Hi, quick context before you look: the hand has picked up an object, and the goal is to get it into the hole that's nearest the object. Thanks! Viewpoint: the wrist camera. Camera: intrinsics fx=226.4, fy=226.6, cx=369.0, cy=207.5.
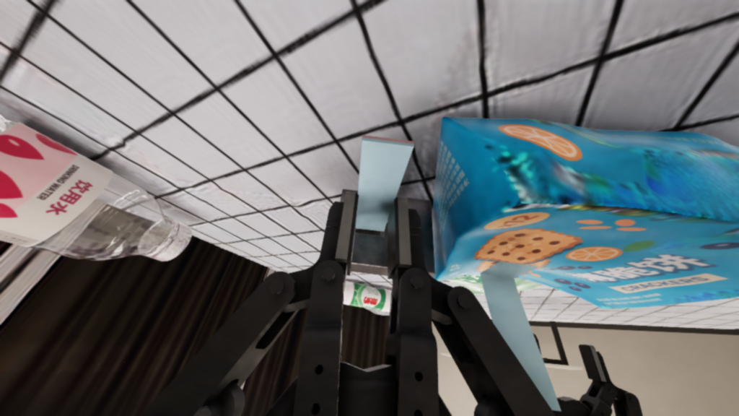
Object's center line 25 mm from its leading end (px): (373, 209)
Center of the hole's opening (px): (364, 228)
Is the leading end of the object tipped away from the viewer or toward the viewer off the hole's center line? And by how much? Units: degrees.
2 deg away
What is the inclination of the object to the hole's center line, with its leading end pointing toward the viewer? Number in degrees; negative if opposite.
-2
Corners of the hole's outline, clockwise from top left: (348, 222), (382, 226), (381, 235), (346, 231)
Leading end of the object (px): (369, 227)
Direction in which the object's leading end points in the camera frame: [-0.09, 0.49, 0.87]
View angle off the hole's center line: 27 deg
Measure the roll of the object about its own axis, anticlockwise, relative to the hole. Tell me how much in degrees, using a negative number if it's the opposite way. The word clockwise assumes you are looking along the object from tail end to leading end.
1
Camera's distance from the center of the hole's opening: 15.1 cm
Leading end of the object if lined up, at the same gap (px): (364, 227)
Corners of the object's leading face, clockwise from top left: (355, 223), (384, 226), (384, 231), (354, 228)
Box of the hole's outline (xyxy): [346, 222, 382, 235]
